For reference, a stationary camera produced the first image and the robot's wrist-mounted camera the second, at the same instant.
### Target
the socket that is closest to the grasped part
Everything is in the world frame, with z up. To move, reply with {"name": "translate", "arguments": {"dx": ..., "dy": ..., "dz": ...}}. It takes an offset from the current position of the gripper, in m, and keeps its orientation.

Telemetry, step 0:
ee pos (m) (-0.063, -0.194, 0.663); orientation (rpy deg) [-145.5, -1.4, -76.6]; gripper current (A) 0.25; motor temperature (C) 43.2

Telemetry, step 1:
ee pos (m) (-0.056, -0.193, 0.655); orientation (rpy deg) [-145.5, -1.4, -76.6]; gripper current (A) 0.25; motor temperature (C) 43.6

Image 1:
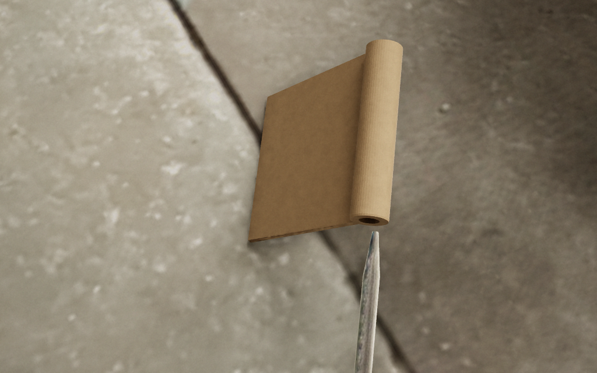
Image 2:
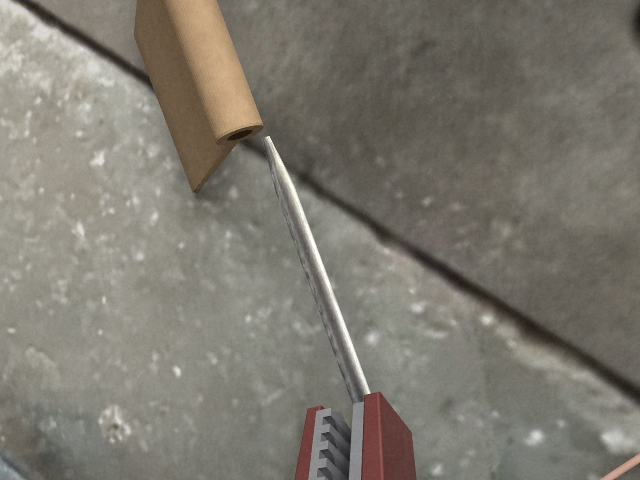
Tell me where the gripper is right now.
(-0.056, -0.193, 0.655)
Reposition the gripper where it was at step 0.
{"name": "translate", "arguments": {"dx": -0.007, "dy": -0.001, "dz": 0.008}}
